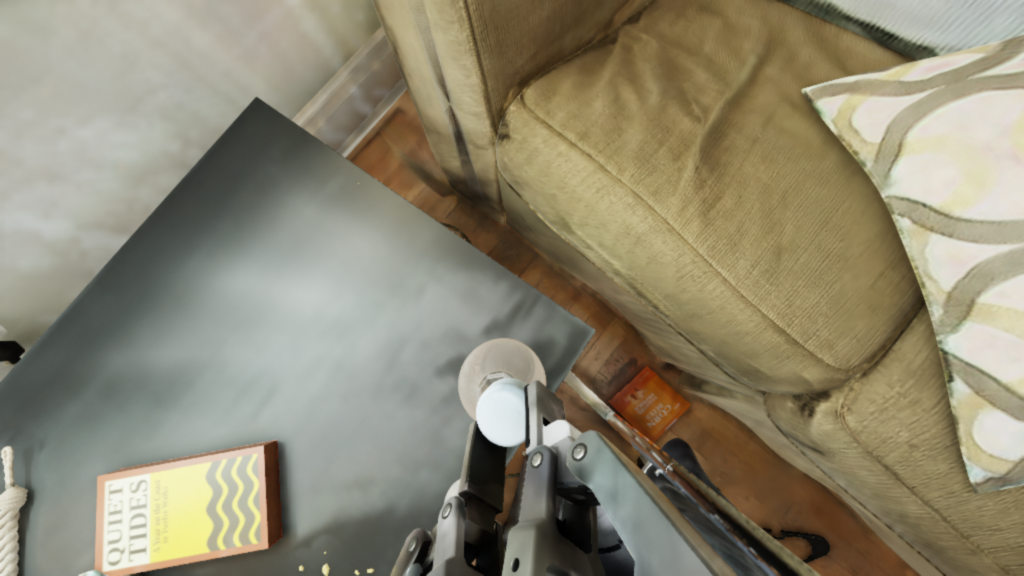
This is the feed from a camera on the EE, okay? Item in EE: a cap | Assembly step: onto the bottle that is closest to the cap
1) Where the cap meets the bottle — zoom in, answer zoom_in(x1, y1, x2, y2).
zoom_in(460, 350, 570, 460)
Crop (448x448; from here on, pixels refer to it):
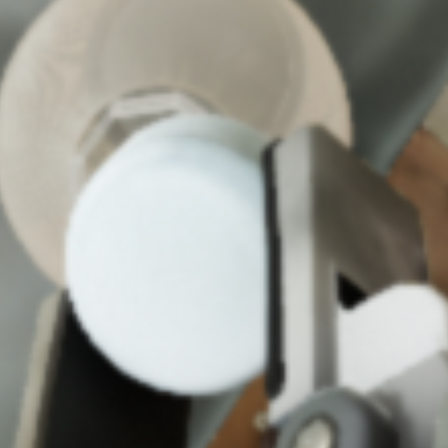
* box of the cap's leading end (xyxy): [89, 112, 322, 352]
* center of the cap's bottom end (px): [204, 232]
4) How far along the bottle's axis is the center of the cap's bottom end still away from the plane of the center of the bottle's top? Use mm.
Hard to tell from nearly end-on: probably 7 to 27 mm. A side view would help.
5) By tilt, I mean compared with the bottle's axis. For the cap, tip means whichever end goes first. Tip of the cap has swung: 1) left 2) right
2
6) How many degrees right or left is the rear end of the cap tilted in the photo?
9° left.
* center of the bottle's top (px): [155, 190]
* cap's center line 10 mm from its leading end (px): [188, 260]
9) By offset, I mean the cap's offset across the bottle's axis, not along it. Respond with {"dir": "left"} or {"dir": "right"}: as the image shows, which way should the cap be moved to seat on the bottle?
{"dir": "left"}
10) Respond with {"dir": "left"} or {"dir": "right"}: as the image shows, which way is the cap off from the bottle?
{"dir": "right"}
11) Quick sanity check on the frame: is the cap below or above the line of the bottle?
Below
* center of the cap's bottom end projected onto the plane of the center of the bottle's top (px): [206, 213]
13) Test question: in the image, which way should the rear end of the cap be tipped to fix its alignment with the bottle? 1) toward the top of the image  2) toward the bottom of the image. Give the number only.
1
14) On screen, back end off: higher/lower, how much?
Lower, 6°
